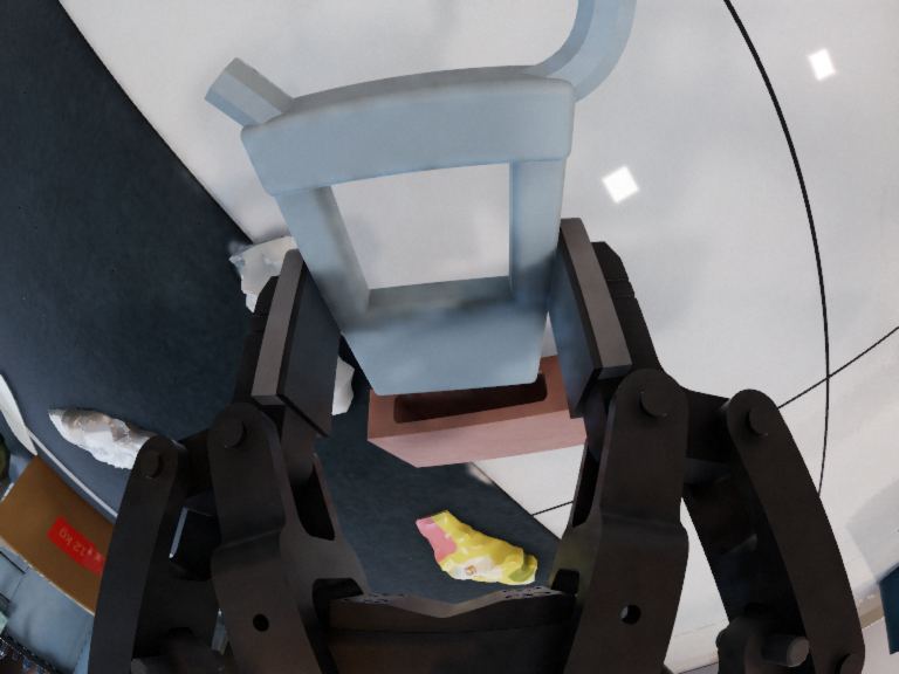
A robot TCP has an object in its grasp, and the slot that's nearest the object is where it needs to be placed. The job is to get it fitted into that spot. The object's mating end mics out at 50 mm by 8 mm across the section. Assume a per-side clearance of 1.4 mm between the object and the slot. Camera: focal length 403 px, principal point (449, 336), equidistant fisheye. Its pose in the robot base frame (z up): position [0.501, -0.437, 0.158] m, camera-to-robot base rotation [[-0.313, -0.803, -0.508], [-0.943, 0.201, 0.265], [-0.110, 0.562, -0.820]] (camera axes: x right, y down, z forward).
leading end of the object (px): (455, 380)
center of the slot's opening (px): (466, 398)
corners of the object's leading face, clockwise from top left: (377, 375), (533, 362), (537, 384), (375, 397)
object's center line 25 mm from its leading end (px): (446, 334)
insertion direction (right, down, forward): [0.33, 0.49, 0.81]
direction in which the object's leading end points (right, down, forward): [0.10, 0.56, 0.82]
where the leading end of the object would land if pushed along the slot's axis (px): (464, 392)
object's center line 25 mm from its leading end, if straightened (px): (424, 341)
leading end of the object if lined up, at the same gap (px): (456, 386)
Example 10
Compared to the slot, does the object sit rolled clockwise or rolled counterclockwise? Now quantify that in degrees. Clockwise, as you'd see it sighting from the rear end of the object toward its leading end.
1° counterclockwise
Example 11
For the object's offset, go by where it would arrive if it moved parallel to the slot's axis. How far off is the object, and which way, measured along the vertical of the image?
2.1 mm toward the top
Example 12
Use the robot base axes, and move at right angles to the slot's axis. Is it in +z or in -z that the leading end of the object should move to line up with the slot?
+z
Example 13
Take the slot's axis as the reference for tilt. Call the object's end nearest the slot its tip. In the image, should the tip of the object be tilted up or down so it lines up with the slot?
up
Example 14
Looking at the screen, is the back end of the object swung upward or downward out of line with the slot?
upward
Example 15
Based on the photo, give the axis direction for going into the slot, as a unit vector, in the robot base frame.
[-0.91, 0.00, -0.42]
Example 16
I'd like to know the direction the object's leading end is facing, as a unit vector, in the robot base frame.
[-0.90, 0.24, -0.37]
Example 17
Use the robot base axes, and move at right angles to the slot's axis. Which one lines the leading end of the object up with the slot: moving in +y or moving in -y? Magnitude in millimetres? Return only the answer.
0.4 mm -y
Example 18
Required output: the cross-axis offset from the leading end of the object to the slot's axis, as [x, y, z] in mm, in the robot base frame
[-0.9, -0.4, 1.9]
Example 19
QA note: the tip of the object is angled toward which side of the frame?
Left
